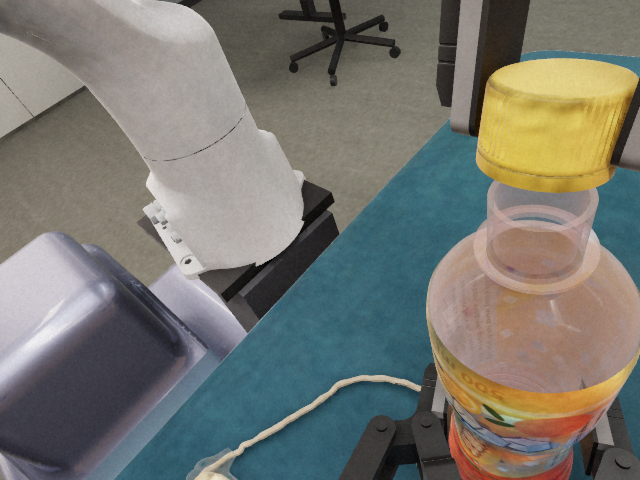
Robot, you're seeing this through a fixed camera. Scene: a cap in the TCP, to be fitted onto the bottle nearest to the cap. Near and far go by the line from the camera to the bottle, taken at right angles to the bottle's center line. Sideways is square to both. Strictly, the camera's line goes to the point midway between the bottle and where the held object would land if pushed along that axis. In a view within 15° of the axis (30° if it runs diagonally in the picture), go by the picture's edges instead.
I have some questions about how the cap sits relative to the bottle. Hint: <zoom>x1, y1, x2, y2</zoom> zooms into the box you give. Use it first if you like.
<zoom>360, 70, 640, 350</zoom>
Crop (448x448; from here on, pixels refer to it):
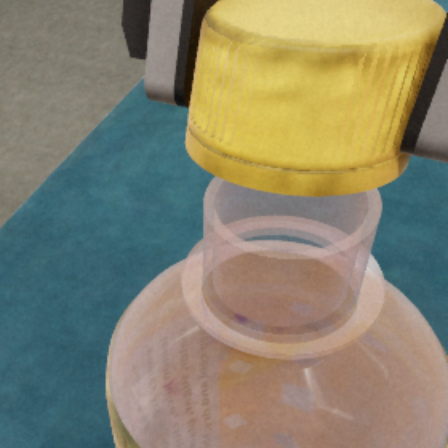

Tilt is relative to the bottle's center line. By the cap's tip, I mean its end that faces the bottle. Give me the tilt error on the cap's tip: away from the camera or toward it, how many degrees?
Toward the camera, 14°

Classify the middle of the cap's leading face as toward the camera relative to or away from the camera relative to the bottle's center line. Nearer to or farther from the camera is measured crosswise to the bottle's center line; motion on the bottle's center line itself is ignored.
away

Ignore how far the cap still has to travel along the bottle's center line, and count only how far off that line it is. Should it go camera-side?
Yes.

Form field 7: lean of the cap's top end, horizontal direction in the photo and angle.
Right, 4°

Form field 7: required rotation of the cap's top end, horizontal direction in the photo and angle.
Left, 4°

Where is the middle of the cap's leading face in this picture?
(291, 145)

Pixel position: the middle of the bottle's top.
(288, 200)

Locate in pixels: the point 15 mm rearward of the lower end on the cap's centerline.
(312, 47)

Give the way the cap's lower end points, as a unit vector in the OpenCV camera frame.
[0.11, 0.80, 0.59]

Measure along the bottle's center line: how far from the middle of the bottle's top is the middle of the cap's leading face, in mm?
9 mm

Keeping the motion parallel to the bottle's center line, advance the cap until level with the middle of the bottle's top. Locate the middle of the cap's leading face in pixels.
(285, 187)
